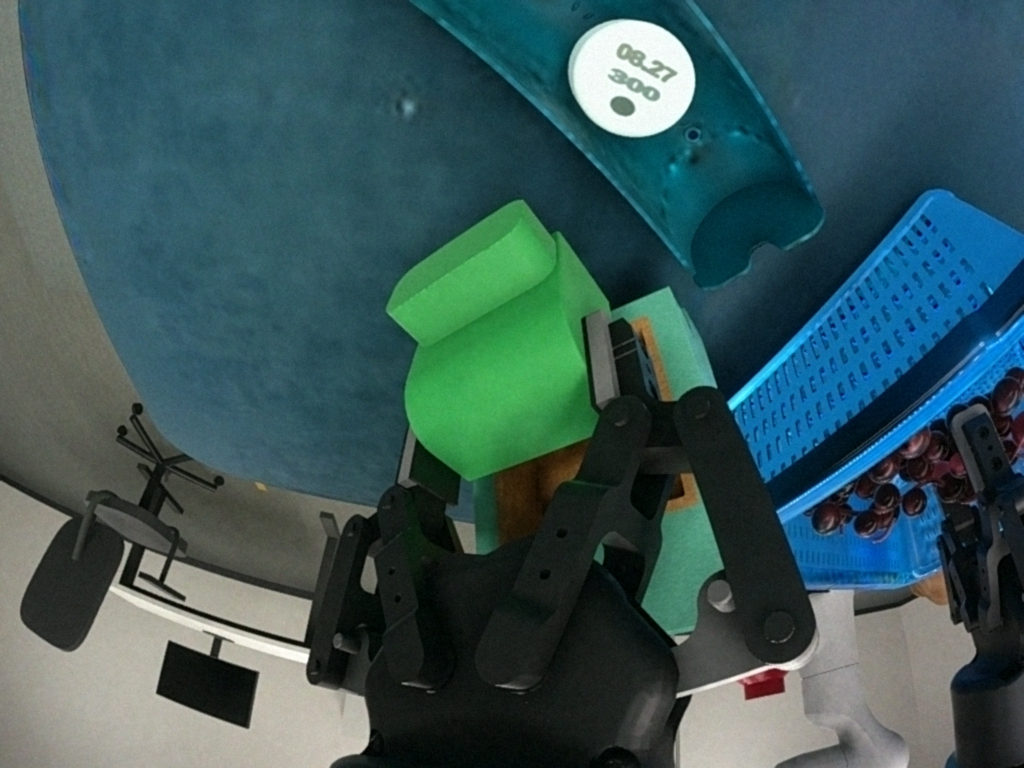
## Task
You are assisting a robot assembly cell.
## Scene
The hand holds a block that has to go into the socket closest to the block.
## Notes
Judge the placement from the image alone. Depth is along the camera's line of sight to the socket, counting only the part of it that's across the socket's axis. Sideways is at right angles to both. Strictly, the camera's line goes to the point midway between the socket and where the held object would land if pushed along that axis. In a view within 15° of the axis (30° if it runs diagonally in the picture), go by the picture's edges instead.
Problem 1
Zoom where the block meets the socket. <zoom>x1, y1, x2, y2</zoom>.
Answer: <zoom>280, 110, 800, 630</zoom>
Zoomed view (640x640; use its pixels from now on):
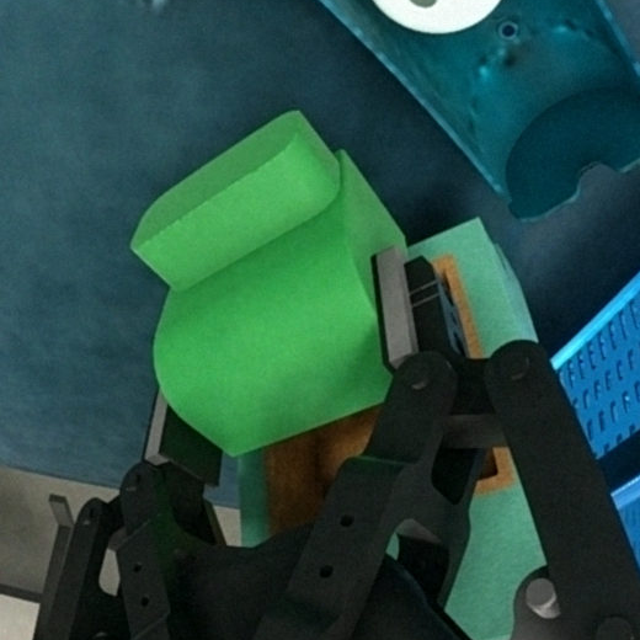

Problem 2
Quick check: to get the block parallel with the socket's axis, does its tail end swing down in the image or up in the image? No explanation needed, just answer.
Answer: Down

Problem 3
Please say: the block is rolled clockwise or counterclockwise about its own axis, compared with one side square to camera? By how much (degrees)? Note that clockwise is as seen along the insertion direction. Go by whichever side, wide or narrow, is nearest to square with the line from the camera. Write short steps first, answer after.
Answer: Across its leading end, its midline runs from (242, 377) to (415, 298)
Square to the camera, that would run from (247, 410) to (398, 271)
So it's rolled about 29° clockwise
=> Clockwise, 29°

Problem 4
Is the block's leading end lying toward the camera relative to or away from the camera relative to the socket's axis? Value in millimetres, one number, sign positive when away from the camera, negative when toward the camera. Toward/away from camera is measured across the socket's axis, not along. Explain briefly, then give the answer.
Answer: Leading end at (322, 340), socket at (365, 398)
Gap along the axis ≈ 12.2 mm
Pushed straight in, it lands at (341, 356)
Its miss has a component of 44.2 px away from the camera
Scale that way ≈ 2.64 px/mm
Offset = 44.2 / 2.64 = 16.7 mm
=> 16.7

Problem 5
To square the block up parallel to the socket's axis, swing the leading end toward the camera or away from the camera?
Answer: Away

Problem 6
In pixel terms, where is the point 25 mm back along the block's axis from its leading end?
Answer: (273, 287)

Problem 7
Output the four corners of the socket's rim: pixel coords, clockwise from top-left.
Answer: (265, 340), (444, 266), (499, 474), (279, 531)

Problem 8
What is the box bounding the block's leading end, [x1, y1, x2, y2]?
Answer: [230, 235, 428, 457]

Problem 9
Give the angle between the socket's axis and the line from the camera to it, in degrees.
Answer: 33°

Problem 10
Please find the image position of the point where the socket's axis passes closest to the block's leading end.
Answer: (346, 384)
